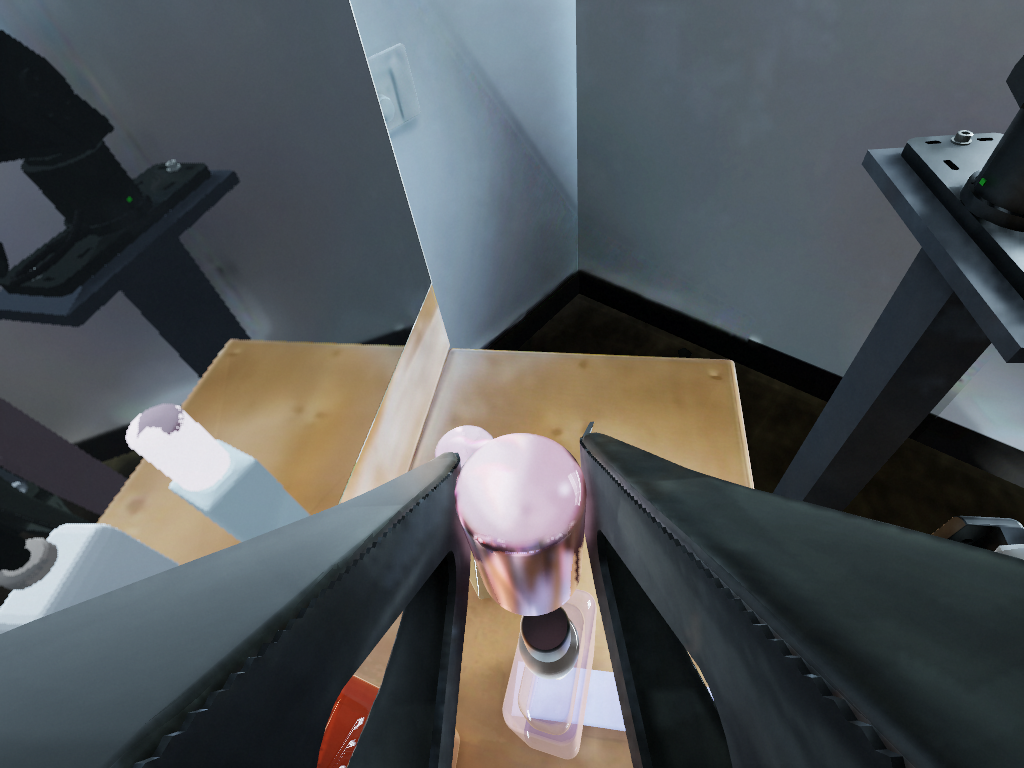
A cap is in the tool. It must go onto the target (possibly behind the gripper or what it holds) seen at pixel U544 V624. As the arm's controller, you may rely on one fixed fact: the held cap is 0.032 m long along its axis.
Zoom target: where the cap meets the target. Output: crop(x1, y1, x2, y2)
crop(380, 400, 690, 710)
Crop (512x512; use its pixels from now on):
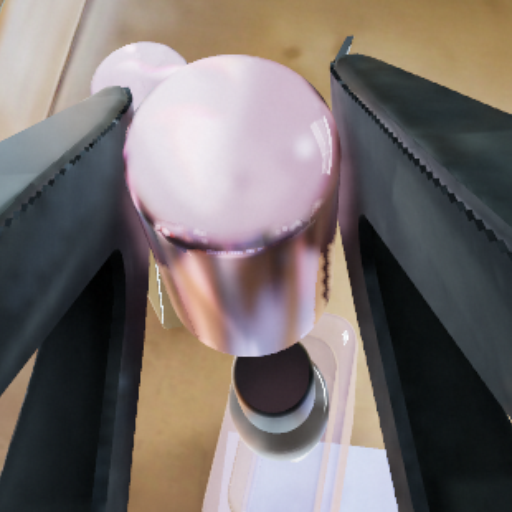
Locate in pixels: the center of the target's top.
(272, 371)
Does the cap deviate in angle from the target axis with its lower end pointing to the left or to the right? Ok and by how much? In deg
Left, 1.3°
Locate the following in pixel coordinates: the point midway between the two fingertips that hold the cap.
(236, 122)
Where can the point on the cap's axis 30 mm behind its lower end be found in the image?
(229, 140)
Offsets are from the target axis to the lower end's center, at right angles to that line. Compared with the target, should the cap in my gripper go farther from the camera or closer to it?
It should go closer to the camera.
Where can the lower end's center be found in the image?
(249, 268)
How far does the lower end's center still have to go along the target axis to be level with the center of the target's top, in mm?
Can't tell exactly from nearly end-on: probably 21 to 35 mm. A side view would help.
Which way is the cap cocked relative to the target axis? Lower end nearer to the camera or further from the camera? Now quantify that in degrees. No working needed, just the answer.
Further, 0.6°
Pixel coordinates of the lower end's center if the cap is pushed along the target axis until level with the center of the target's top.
(266, 349)
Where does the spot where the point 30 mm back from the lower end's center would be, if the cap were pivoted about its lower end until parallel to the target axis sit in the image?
(221, 139)
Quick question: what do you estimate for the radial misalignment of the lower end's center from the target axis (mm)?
3.0 mm
